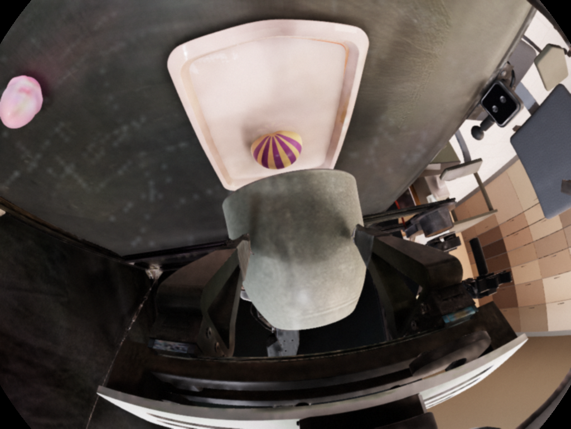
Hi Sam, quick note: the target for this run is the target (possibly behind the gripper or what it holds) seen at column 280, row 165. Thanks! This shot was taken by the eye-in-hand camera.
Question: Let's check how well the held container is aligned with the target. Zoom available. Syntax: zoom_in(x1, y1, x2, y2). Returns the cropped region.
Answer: zoom_in(180, 140, 390, 350)
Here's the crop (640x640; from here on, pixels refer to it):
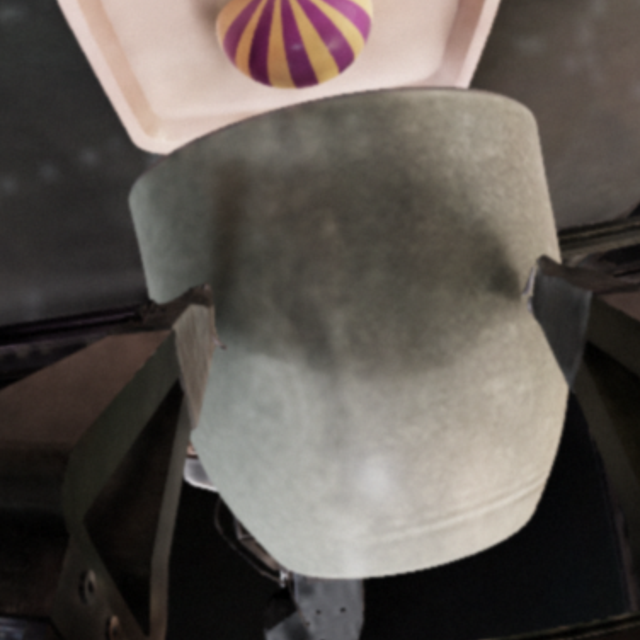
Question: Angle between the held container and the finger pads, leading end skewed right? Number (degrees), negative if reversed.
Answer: -7
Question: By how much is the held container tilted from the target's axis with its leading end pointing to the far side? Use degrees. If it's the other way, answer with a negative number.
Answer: -9
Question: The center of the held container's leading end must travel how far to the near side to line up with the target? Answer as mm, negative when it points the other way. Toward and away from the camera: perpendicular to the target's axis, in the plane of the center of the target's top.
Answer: -8.9
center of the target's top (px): [307, 77]
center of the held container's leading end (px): [336, 170]
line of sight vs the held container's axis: 74°
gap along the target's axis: 41.0 mm
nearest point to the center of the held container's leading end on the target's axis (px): [328, 184]
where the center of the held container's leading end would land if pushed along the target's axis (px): [313, 61]
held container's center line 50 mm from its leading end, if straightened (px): [368, 328]
